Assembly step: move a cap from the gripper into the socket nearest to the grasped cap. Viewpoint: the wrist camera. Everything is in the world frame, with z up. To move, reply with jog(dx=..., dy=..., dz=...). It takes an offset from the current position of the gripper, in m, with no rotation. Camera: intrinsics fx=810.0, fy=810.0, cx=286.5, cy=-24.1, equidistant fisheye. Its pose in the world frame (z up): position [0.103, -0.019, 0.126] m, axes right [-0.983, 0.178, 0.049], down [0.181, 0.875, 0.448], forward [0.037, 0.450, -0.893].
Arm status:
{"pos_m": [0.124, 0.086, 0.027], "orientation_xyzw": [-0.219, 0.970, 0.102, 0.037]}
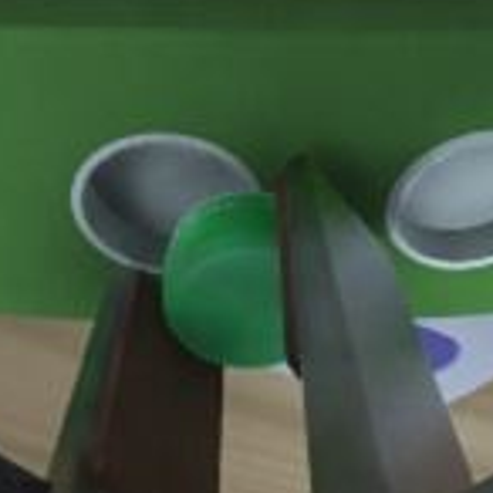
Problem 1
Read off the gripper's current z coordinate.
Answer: 0.027 m
